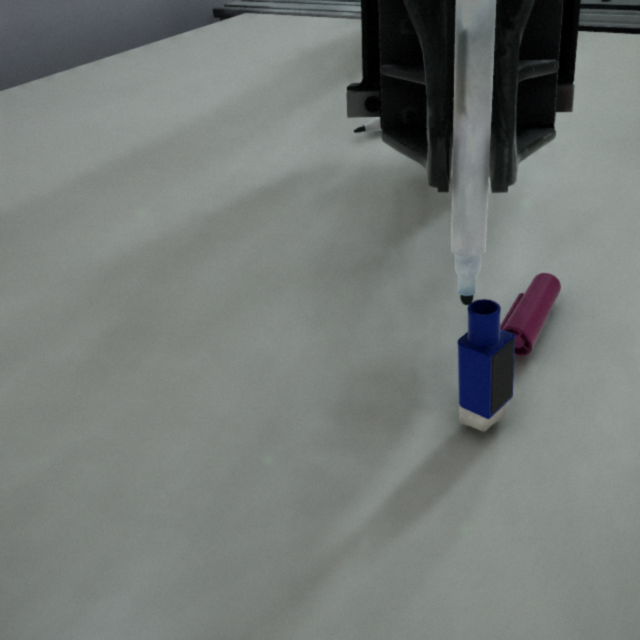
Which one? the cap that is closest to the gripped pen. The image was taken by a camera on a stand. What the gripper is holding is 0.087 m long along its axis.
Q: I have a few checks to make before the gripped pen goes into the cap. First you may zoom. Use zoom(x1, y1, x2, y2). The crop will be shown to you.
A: zoom(420, 220, 540, 340)
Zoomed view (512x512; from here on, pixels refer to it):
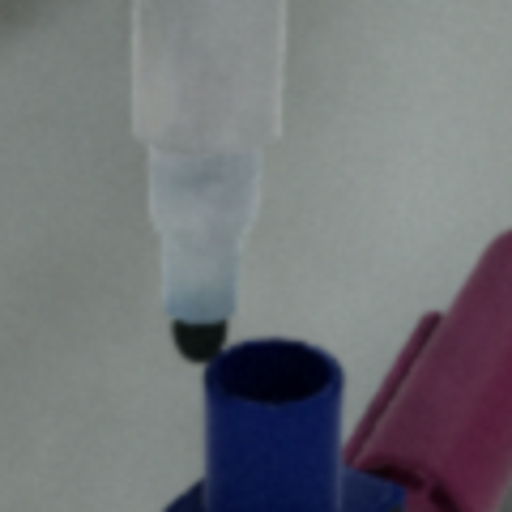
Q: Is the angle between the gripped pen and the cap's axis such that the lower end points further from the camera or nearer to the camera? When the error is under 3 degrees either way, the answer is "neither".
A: Nearer
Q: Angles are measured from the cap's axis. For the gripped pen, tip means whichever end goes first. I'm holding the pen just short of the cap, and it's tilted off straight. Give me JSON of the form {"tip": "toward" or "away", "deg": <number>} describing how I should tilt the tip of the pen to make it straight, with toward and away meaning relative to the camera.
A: {"tip": "away", "deg": 10}
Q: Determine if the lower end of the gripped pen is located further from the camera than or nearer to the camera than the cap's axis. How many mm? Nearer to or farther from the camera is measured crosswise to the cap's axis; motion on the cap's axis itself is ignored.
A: 0.3 mm further
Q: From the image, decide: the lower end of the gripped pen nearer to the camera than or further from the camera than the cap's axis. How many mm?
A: 0.3 mm further
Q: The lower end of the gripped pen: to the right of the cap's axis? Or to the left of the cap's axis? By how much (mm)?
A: 4.8 mm left
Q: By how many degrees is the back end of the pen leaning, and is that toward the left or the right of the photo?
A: 2°, toward the right.
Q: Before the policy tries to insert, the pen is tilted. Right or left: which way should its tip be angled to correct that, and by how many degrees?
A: Right, 2 degrees
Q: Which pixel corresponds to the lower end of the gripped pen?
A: (198, 362)
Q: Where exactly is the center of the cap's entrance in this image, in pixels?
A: (273, 372)
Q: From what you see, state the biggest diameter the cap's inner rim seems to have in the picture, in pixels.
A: 116
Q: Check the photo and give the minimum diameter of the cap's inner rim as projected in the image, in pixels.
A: 60
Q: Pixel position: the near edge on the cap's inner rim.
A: (273, 403)
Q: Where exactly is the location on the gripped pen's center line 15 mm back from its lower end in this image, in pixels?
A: (205, 143)
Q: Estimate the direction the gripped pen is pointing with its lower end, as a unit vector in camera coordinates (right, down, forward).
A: [0.05, 0.92, 0.39]
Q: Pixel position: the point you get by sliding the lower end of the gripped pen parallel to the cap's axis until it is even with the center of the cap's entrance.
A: (198, 370)
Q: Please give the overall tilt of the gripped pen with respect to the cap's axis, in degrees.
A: 10
